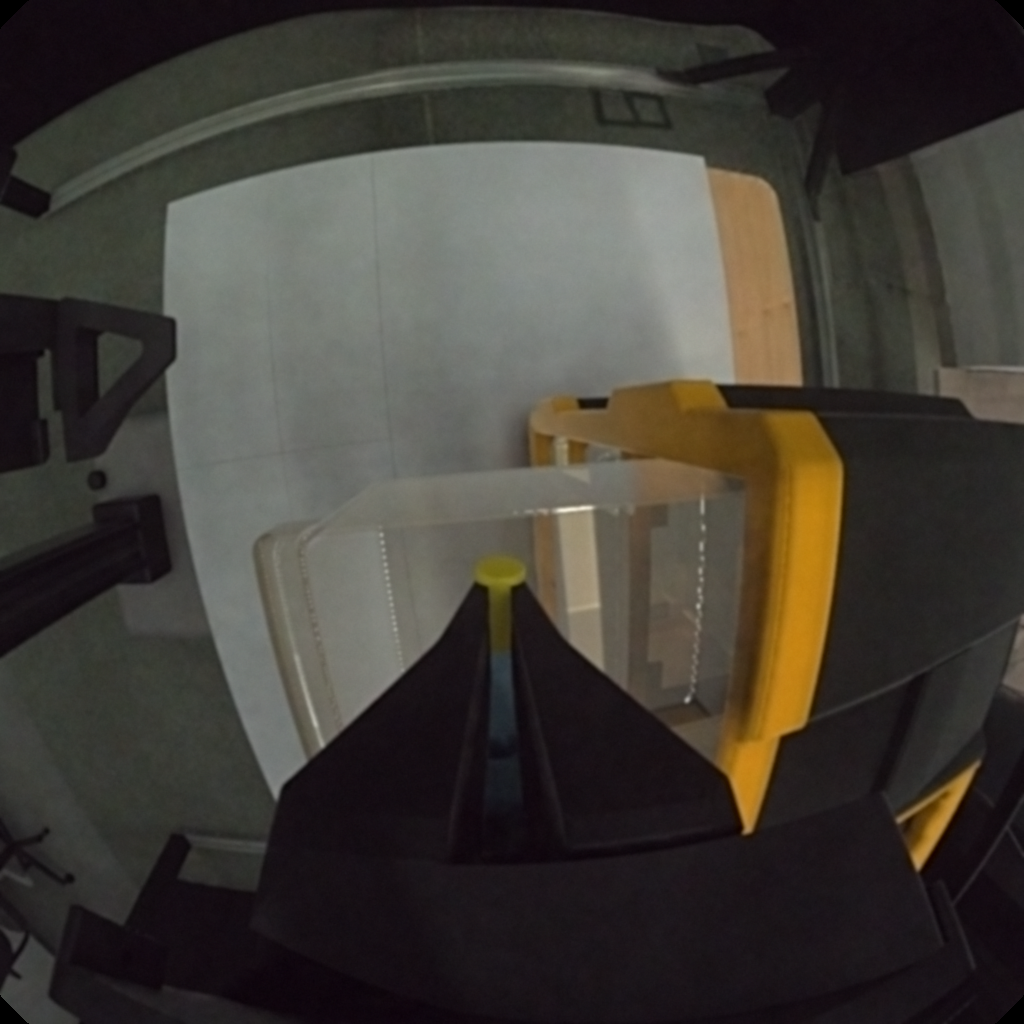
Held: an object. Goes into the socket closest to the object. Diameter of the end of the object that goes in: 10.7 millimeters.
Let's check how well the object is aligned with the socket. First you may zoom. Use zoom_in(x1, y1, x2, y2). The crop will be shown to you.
zoom_in(350, 480, 670, 800)
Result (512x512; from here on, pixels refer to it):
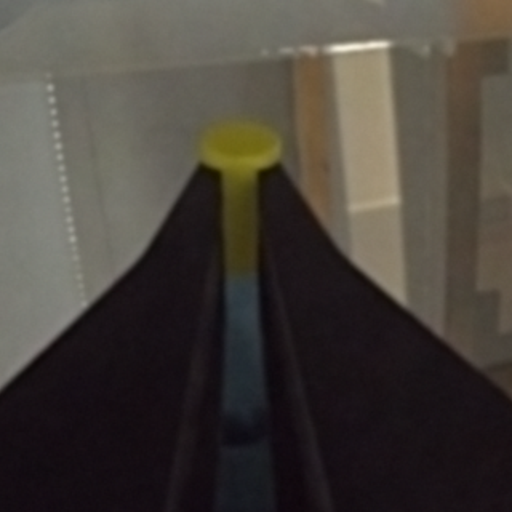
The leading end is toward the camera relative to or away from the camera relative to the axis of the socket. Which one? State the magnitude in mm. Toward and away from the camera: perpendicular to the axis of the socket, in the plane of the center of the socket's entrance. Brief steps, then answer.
Leading end at (236, 271), socket at (236, 424)
Gap along the axis ≈ 24.2 mm
Pushed straight in, it lands at (244, 393)
Its miss has a component of 30.8 px away from the camera
Scale that way ≈ 3.57 px/mm
Offset = 30.8 / 3.57 = 8.6 mm
Answer: Away, 8.6 mm
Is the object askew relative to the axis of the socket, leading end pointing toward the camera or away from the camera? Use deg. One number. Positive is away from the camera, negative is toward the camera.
10
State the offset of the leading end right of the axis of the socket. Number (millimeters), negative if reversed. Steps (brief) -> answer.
Leading end at (236, 271), socket at (236, 424)
Gap along the axis ≈ 24.2 mm
Pushed straight in, it lands at (244, 393)
Its miss has a component of 9.3 px right
Scale that way ≈ 6.01 px/mm
Offset = 9.3 / 6.01 = 1.5 mm
Answer: 1.5
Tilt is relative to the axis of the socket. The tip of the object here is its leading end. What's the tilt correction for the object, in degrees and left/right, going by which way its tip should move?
4° right
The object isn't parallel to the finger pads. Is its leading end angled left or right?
Left
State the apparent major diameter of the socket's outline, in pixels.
73 px
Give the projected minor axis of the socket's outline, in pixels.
45 px
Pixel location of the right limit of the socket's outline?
(273, 422)
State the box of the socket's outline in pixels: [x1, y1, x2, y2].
[200, 402, 273, 447]
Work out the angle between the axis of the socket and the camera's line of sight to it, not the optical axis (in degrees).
51°
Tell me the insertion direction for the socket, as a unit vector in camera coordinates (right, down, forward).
[0.04, 0.98, 0.20]
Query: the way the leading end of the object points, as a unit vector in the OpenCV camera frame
[-0.03, 0.93, 0.37]
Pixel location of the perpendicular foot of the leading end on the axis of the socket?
(228, 299)
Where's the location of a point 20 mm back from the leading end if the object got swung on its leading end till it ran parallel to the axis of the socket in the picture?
(229, 153)
